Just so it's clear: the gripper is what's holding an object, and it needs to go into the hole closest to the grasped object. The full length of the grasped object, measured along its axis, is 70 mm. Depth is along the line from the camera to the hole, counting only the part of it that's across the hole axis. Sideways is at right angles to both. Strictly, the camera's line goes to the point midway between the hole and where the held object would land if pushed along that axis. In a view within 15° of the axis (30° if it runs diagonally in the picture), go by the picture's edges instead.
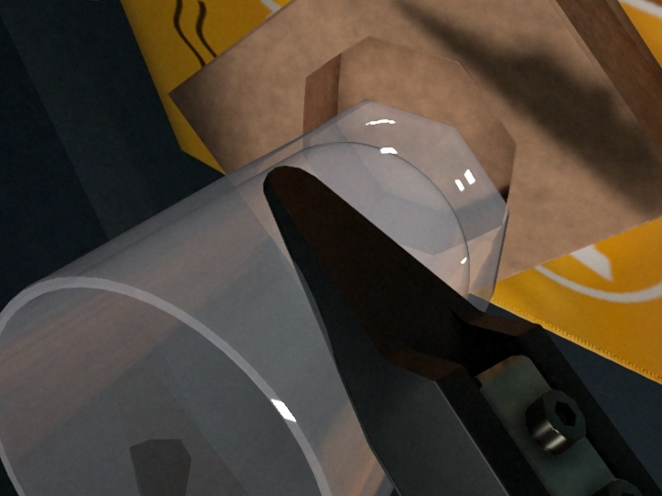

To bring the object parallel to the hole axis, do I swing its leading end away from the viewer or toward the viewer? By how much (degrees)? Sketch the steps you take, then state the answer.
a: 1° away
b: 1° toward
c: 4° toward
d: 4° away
If it were straight, the object would be seen about 41° from end-on
It's seen about 37° from end-on
Its tail end leans 41 - 37 = 4° toward the viewer, so its leading end points away from the viewer
Answer: c
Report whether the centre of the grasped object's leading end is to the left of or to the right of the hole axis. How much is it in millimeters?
Right, 7.0 mm
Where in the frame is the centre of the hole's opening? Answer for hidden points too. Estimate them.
(402, 149)
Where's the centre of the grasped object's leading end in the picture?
(401, 207)
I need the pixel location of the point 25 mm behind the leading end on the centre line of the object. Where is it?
(334, 277)
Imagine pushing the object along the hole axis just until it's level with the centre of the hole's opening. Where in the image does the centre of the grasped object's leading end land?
(428, 175)
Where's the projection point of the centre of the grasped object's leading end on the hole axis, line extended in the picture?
(374, 179)
